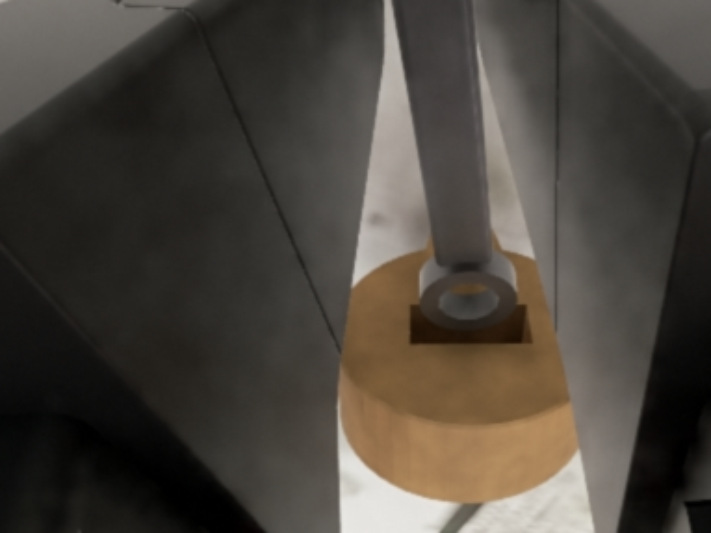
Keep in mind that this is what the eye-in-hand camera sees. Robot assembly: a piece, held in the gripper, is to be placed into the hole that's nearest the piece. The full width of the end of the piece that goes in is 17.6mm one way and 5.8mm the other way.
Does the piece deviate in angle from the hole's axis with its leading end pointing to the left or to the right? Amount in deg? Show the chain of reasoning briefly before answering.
Leading end at [471, 317]
50 mm back along its center line: [441, 113]
If it were straight, that would be at [486, 69]
The difference has a component of 40.6 px to the left
At about 6.87 px/mm, that's 40.6 / 6.87 = 5.9 mm
Its tail end leans asin(5.9 / 50) = 7° that way, so its leading end points to the right
So: Right, 7 degrees
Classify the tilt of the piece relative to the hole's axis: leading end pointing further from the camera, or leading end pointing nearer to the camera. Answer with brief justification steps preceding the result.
If it were straight, the piece would be seen about 49° from end-on
It's seen about 35° from end-on
Its tail end leans 49 - 35 = 14° nearer to the camera, so its leading end points further from the camera
So: Further
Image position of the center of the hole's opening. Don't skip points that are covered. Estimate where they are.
[470, 323]
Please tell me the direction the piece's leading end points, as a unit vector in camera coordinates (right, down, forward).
[0.04, 0.61, 0.79]
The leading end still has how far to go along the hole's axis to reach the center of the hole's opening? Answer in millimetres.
1.7 mm
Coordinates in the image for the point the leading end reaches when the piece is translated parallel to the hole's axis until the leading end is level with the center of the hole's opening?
[471, 323]
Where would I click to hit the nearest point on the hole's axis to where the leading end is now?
[470, 317]
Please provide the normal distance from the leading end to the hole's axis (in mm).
0.2 mm
